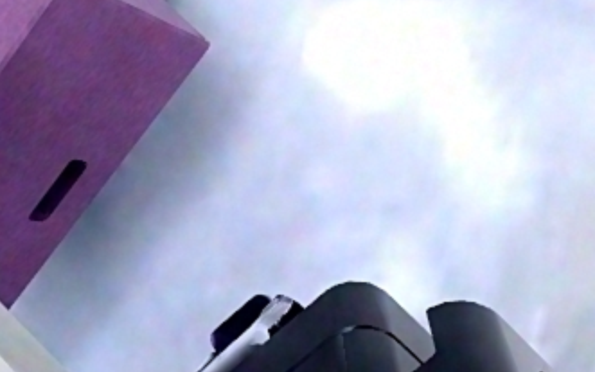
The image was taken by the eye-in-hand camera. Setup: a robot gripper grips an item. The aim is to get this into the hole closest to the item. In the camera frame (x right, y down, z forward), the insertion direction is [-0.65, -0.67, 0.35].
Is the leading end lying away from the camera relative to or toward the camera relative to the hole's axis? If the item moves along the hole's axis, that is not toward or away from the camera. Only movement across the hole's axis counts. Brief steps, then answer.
Leading end at (237, 313), hole at (58, 191)
Gap along the axis ≈ 44.7 mm
Pushed straight in, it lands at (72, 142)
Its miss has a component of 25.2 px toward the camera
Scale that way ≈ 2.87 px/mm
Offset = 25.2 / 2.87 = 8.8 mm
Answer: toward
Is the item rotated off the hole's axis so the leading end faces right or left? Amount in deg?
9 degrees right
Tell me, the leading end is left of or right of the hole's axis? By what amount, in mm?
7.9 mm right
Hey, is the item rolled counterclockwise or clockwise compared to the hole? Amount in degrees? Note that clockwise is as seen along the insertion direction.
1 degree clockwise
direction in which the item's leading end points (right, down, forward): [-0.54, -0.78, 0.31]
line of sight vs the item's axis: 72 degrees
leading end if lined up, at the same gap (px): (215, 358)
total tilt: 9 degrees
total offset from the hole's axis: 11.8 mm
